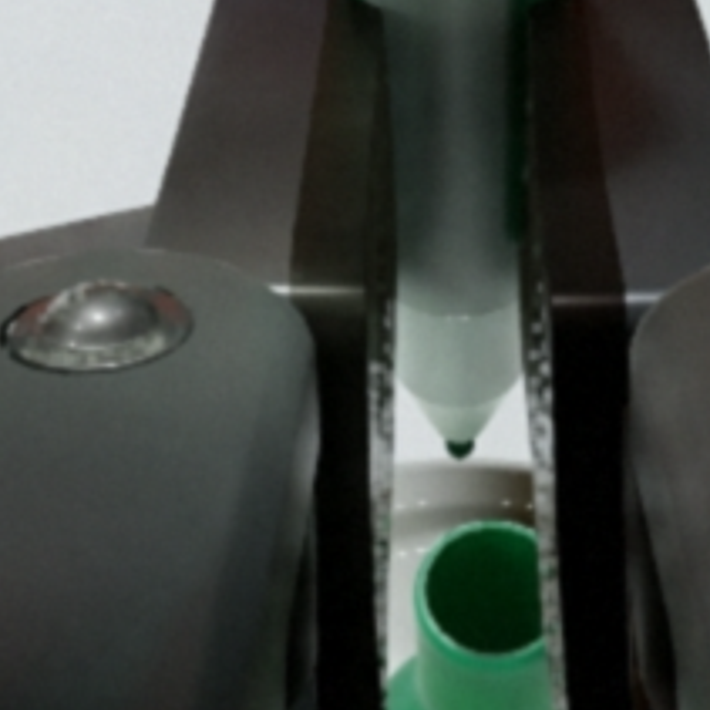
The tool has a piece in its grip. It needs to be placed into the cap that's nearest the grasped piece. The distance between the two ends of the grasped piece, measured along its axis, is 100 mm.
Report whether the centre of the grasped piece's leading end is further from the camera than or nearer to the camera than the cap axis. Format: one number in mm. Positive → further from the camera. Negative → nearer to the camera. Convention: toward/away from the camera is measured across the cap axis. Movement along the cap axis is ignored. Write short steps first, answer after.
Lower end at [459, 461], cap at [493, 589]
Gap along the axis ≈ 14.1 mm
Pushed straight in, it lands at [460, 561]
Its miss has a component of 27.7 px further from the camera
Scale that way ≈ 13.43 px/mm
Offset = 27.7 / 13.43 = 2.1 mm
So: 2.1
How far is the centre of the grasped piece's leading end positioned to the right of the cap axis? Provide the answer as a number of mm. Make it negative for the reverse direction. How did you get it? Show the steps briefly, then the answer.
Lower end at [459, 461], cap at [493, 589]
Gap along the axis ≈ 14.1 mm
Pushed straight in, it lands at [460, 561]
Its miss has a component of 33.5 px to the left
Scale that way ≈ 14.74 px/mm
Offset = 33.5 / 14.74 = 2.3 mm
So: -2.3
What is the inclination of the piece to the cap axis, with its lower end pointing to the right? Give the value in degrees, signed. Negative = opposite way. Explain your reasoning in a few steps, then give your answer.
Lower end at [459, 461]
30 mm back along its center line: [455, 181]
If it were straight, that would be at [458, 176]
The difference has a component of 2.7 px to the left
At about 19.54 px/mm, that's 2.7 / 19.54 = 0.1 mm
Its rear end leans asin(0.1 / 30) = 0° that way
So: 0
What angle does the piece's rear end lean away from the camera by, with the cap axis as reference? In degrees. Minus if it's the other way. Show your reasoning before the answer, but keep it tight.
Lower end at [459, 461]
30 mm back along its center line: [455, 181]
If it were straight, that would be at [458, 176]
The difference has a component of 5.3 px nearer to the camera
At about 15.7 px/mm, that's 5.3 / 15.7 = 0.3 mm
Its rear end leans asin(0.3 / 30) = 1° that way, so its lower end points further from the camera
So: -1
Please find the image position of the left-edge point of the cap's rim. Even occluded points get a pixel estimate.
[423, 588]
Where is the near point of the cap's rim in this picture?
[493, 654]
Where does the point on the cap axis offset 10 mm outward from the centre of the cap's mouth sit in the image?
[495, 521]
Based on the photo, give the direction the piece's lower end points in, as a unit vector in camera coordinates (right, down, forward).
[0.04, 0.57, 0.82]
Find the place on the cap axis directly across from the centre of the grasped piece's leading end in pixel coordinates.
[495, 490]
